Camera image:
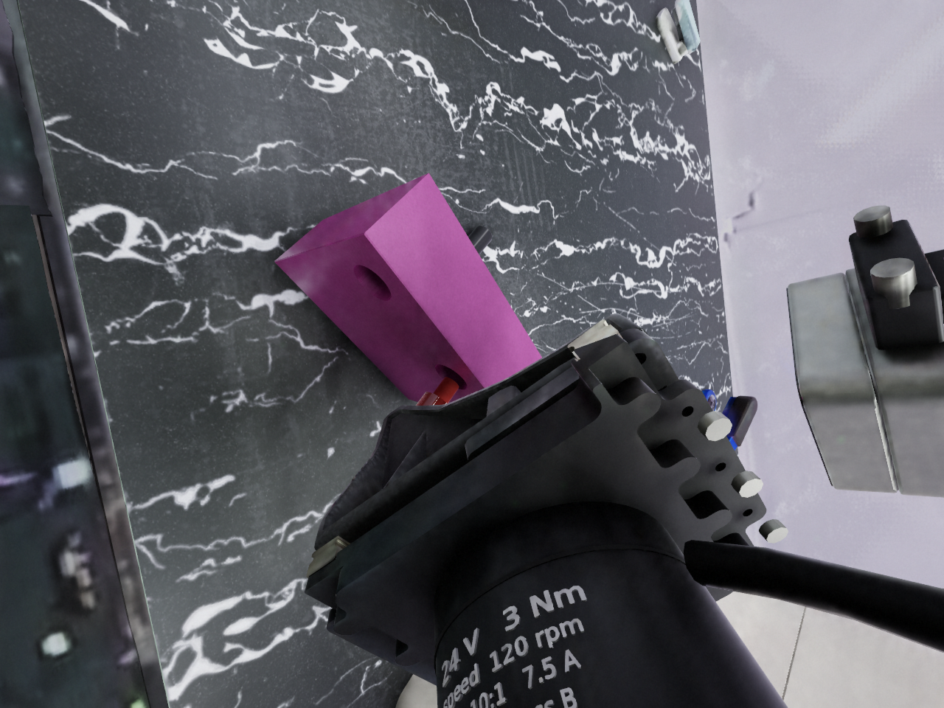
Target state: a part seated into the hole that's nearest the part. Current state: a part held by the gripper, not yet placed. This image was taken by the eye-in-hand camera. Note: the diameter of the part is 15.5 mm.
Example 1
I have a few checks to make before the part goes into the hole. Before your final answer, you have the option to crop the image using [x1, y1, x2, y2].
[410, 340, 510, 440]
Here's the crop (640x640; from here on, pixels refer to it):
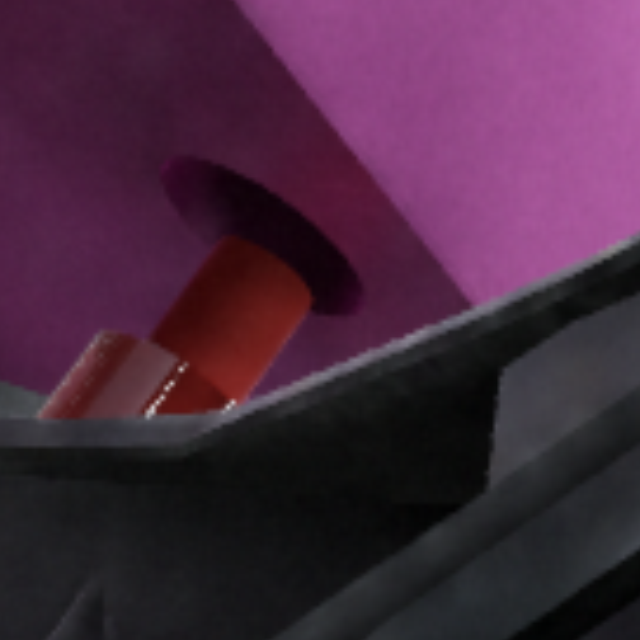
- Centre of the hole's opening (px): (261, 238)
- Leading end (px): (265, 273)
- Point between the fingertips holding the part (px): (101, 508)
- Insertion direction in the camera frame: [0.54, -0.74, 0.41]
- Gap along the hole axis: 1.0 mm
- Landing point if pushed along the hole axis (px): (272, 263)
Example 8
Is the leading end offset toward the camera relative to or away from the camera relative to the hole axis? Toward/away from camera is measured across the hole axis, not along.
Away
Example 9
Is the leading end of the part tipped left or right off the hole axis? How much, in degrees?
0°
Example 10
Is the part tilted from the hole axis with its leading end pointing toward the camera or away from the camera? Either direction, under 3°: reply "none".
none
